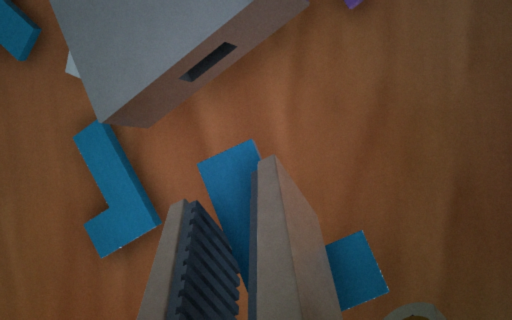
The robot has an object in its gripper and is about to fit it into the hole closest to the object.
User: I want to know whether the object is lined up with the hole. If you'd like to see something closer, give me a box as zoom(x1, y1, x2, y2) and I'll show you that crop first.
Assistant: zoom(40, 40, 270, 270)
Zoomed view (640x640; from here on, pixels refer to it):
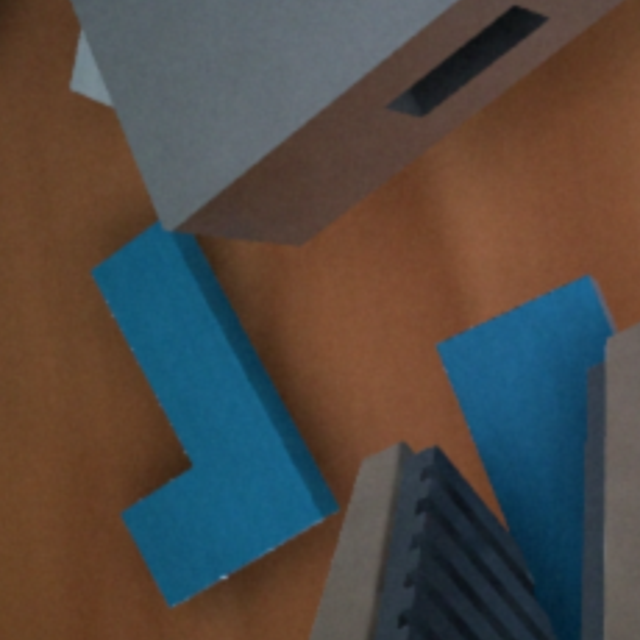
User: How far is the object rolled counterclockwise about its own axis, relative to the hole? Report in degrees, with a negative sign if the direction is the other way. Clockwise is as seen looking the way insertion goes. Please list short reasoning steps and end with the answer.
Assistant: Across its leading end, its midline runs from (441, 347) to (592, 278)
Matched to the hole, that would run from (453, 349) to (582, 275)
So it's rolled about 19° clockwise
So: -19
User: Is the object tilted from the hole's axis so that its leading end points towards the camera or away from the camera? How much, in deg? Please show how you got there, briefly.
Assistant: If it were straight, the object would be seen about 72° from end-on
It's seen about 76° from end-on
Its rear end leans 76 - 72 = 4° away from the camera, so its leading end points towards the camera
So: 4° towards
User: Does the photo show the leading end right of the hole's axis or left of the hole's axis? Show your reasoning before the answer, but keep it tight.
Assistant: Leading end at (516, 313), hole at (466, 63)
Gap along the axis ≈ 23.1 mm
Pushed straight in, it lands at (414, 94)
Its miss has a component of 60.3 px left
Scale that way ≈ 10.99 px/mm
Offset = 60.3 / 10.99 = 5.5 mm
So: left
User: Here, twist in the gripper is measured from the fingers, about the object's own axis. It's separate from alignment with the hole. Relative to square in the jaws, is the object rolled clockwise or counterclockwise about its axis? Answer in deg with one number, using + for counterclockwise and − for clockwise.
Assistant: -10
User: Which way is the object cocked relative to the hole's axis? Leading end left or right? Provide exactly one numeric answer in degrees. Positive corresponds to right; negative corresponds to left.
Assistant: 3
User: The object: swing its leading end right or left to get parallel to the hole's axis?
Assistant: left
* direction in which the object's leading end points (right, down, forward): [-0.38, -0.90, 0.21]
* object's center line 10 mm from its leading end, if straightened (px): (563, 413)
